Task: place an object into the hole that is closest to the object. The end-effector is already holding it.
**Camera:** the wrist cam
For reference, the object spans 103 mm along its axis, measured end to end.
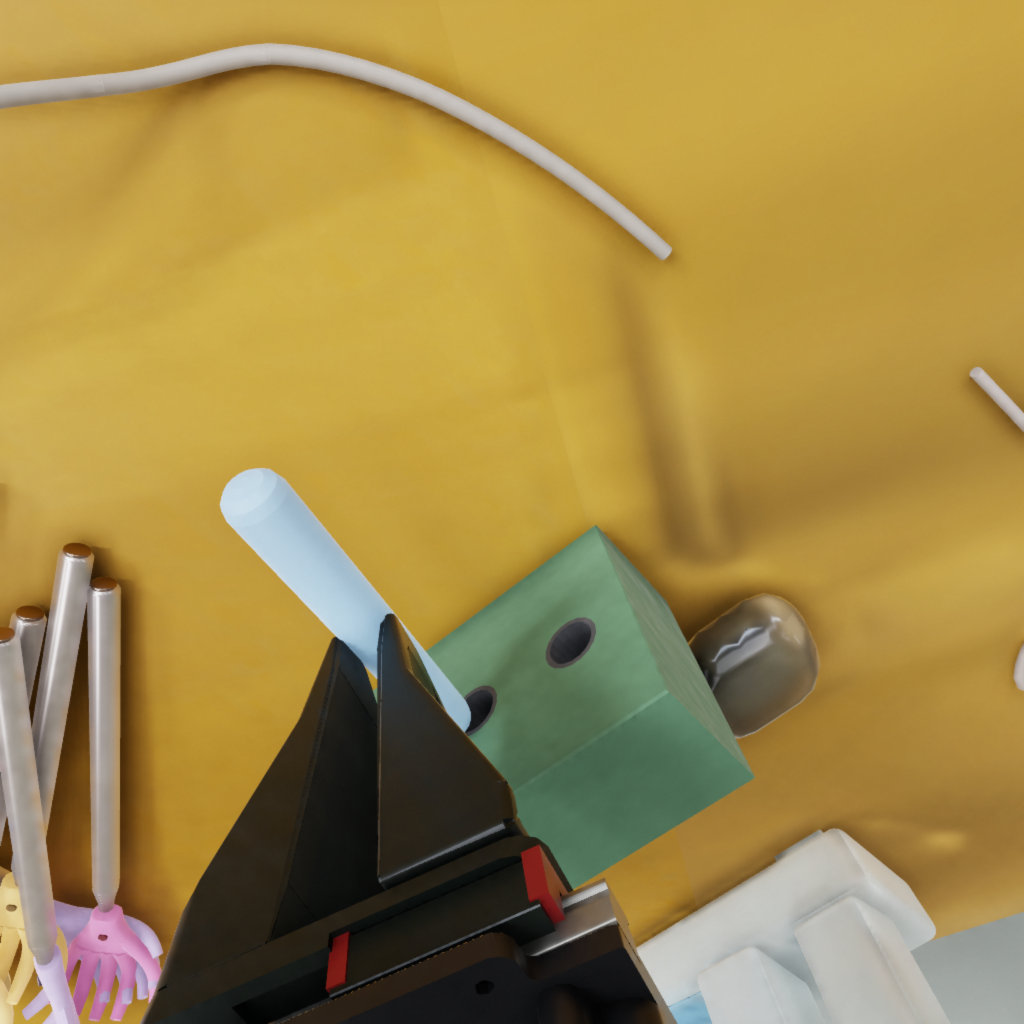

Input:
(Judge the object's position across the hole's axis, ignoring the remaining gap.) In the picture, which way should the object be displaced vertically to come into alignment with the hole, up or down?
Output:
Up
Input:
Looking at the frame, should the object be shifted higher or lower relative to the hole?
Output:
Higher
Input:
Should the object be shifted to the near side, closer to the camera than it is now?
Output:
No
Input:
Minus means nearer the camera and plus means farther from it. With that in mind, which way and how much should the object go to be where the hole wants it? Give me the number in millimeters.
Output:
+2.6 mm
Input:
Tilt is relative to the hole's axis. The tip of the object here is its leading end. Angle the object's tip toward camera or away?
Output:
toward
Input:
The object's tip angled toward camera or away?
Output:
away
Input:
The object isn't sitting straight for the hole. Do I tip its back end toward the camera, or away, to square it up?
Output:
Away
